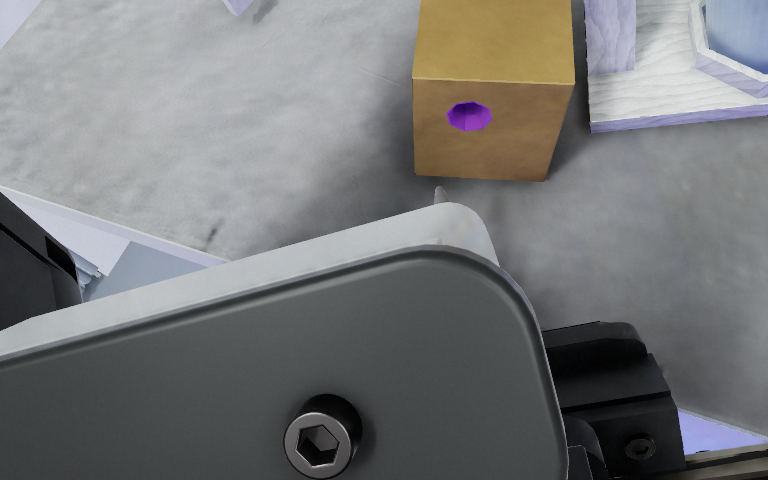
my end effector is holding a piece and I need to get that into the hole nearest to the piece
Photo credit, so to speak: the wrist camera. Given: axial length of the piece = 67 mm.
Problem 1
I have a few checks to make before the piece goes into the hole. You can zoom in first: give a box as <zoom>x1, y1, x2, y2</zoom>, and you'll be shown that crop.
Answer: <zoom>350, 70, 510, 230</zoom>
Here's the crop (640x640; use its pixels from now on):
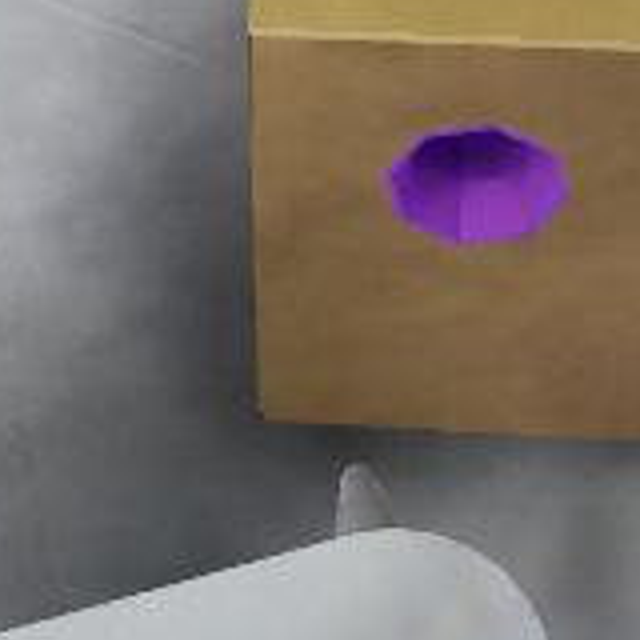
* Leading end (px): x=356, y=470
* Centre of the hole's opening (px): x=476, y=186
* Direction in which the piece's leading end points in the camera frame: [-0.09, -0.85, 0.52]
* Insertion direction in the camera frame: [0.11, -0.88, 0.47]
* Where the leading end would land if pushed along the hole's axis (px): x=374, y=244
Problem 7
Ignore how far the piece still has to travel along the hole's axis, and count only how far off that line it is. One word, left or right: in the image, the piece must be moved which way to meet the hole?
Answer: right
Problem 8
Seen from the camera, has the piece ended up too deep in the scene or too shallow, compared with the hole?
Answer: Too deep
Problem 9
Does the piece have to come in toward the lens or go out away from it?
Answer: in
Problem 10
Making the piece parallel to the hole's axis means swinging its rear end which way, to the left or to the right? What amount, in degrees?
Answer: Left, 12°
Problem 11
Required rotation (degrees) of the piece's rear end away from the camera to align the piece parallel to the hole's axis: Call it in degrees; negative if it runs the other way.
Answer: 3
